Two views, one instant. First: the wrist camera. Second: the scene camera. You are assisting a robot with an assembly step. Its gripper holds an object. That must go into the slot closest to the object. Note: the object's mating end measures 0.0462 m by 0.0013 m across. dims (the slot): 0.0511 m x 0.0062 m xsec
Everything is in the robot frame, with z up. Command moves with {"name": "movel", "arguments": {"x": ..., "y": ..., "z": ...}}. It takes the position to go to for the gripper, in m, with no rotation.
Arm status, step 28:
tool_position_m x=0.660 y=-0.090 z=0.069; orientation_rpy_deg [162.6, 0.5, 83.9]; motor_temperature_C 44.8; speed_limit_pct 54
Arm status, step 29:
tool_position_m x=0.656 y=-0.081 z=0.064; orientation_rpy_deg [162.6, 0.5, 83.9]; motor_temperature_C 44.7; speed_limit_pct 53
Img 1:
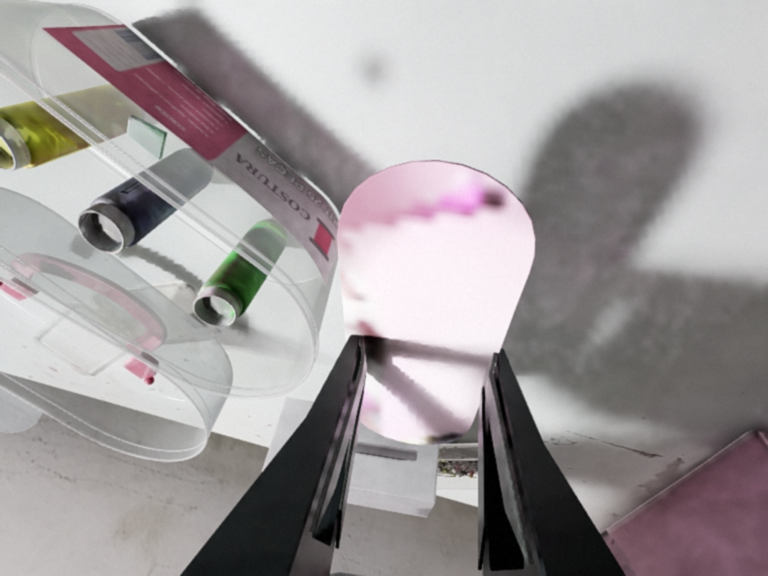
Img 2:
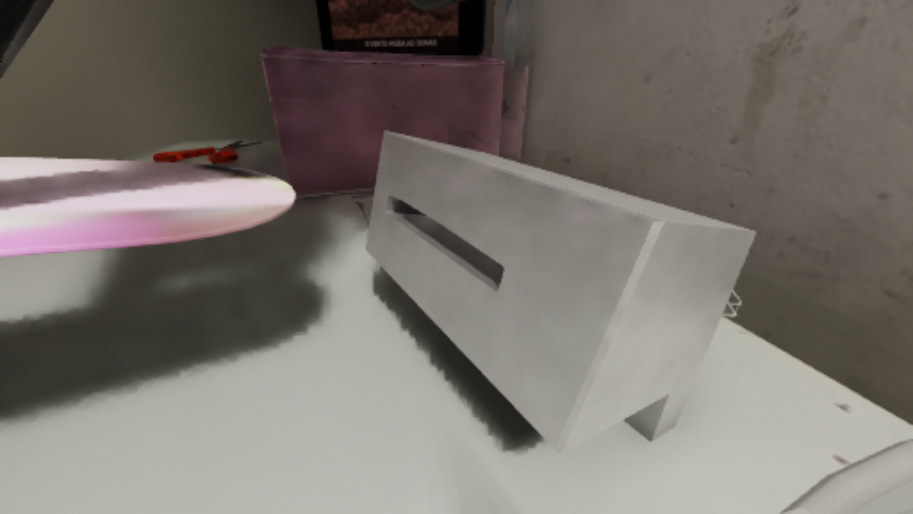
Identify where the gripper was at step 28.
x=0.660 y=-0.090 z=0.069
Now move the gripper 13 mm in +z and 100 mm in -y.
{"name": "movel", "arguments": {"x": 0.656, "y": -0.181, "z": 0.077}}
